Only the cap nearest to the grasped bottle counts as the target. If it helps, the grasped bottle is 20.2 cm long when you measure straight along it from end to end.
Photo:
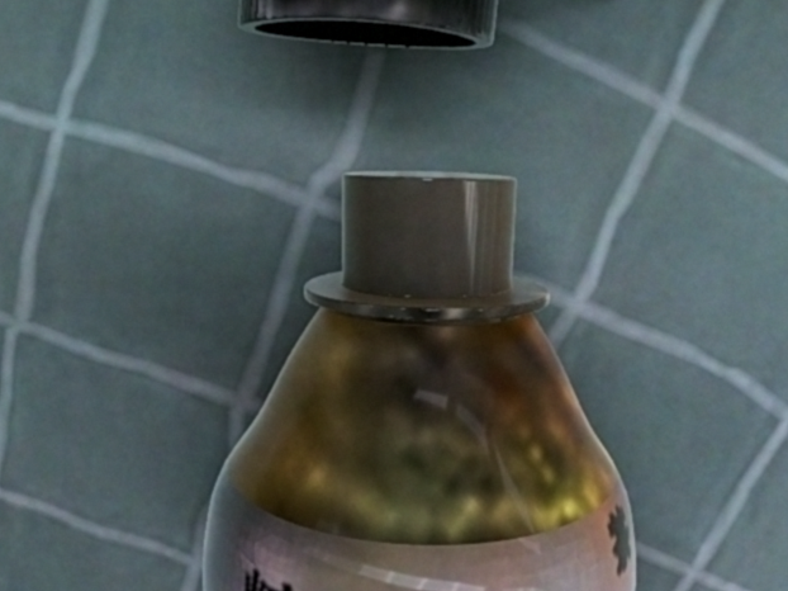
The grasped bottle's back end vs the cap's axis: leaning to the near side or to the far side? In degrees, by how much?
near side, 2°

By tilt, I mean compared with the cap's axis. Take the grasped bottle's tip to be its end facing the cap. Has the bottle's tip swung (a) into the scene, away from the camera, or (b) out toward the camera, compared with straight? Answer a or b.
a

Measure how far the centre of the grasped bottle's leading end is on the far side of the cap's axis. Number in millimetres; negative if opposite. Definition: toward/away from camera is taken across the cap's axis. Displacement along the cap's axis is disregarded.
-1.3

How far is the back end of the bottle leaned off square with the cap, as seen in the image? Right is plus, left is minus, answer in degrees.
4°

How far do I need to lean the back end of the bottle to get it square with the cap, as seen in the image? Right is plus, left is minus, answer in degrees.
-4°
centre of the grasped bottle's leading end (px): (429, 173)
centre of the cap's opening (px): (365, 33)
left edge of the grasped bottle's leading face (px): (342, 173)
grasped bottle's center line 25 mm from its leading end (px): (426, 358)
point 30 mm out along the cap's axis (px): (348, 257)
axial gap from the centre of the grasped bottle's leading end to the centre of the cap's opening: 17.8 mm
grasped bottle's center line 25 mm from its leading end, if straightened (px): (412, 356)
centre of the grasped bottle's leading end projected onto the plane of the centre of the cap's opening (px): (442, 38)
